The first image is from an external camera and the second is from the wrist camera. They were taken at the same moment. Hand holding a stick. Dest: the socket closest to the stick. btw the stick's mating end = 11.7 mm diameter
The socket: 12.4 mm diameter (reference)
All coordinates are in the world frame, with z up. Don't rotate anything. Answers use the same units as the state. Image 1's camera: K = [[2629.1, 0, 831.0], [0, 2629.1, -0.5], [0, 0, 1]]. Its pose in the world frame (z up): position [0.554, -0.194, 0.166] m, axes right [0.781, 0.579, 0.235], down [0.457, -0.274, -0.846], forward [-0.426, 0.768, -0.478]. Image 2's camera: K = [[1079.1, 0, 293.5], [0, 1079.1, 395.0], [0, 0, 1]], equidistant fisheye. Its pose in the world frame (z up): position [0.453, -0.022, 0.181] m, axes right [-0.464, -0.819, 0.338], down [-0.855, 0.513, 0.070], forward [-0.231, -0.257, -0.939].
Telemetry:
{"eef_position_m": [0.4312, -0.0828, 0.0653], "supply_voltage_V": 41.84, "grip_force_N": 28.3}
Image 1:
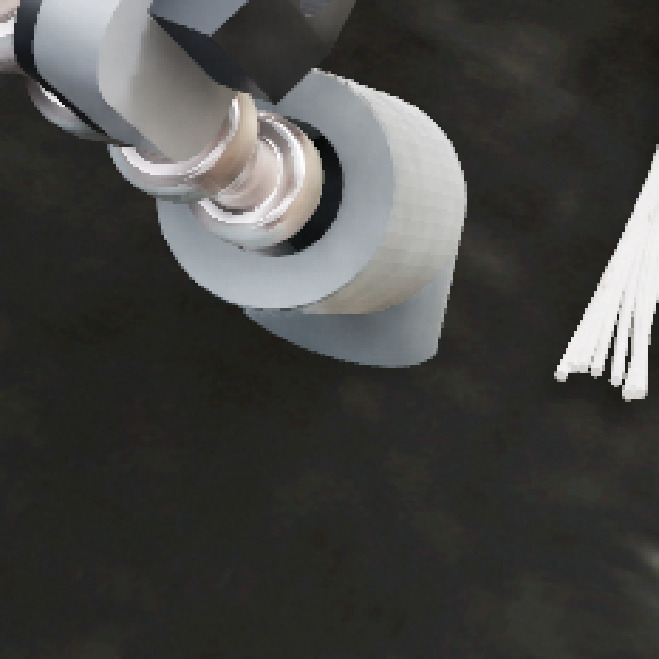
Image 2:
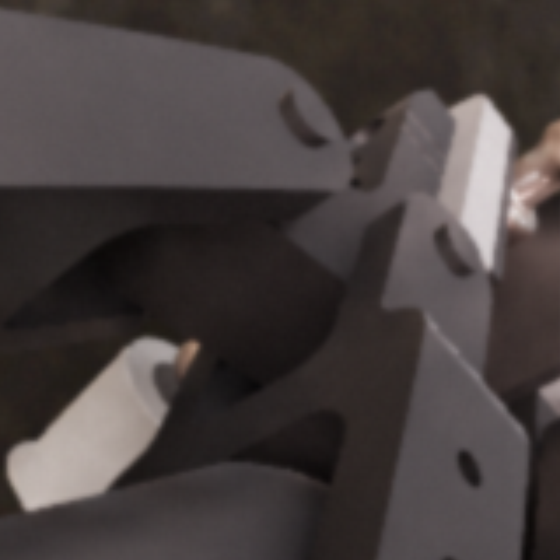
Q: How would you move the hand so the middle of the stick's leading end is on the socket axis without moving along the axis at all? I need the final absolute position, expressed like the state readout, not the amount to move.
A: [0.4313, -0.0826, 0.0655]
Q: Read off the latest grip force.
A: 28.3 N
